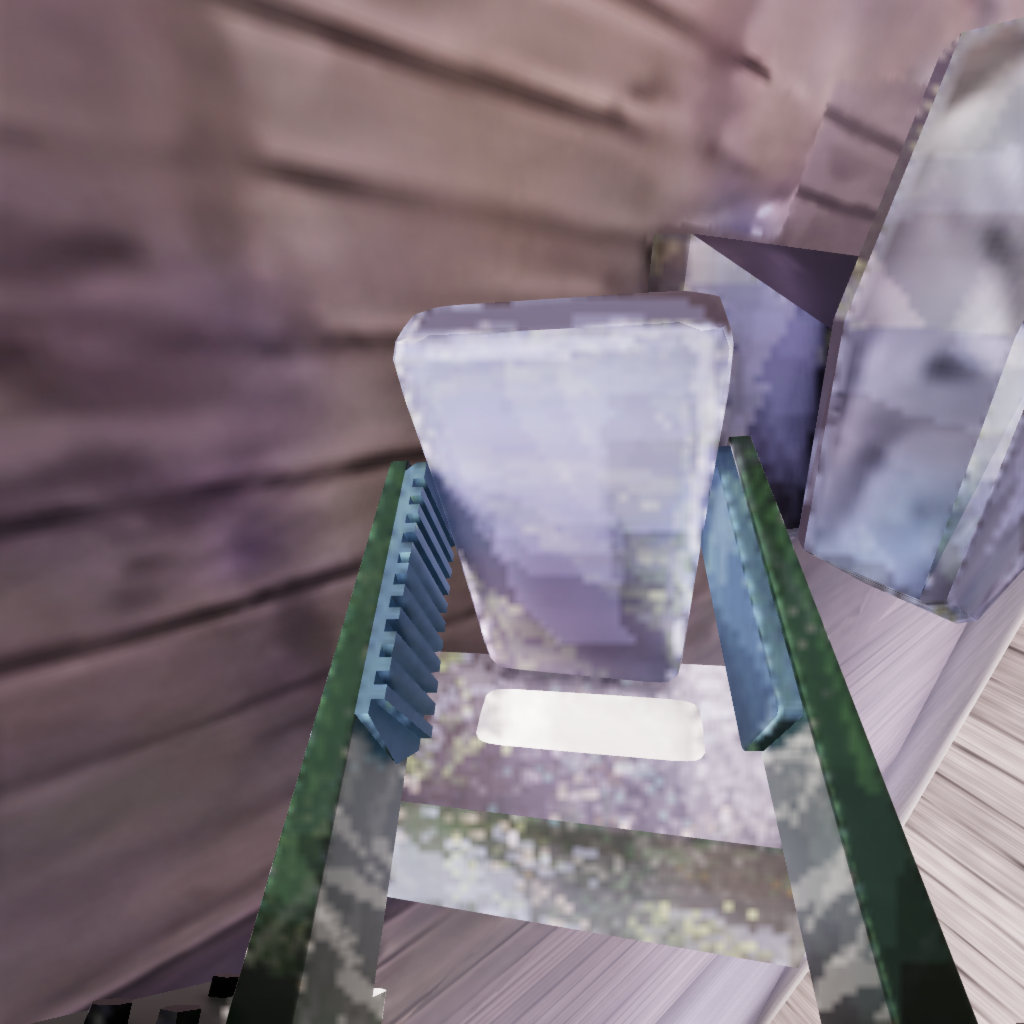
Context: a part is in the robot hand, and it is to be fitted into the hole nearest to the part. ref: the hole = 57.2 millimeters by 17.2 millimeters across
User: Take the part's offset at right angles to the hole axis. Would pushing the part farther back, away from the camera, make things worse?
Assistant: Yes
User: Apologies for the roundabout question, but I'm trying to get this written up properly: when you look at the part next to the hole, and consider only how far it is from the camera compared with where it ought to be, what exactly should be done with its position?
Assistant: Move it closer to the camera
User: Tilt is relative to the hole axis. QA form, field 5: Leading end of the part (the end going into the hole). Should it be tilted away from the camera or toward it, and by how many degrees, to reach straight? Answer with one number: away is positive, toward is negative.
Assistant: -11.0°
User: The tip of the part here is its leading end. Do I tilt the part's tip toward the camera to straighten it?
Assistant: Yes.
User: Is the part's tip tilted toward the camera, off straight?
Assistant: No.
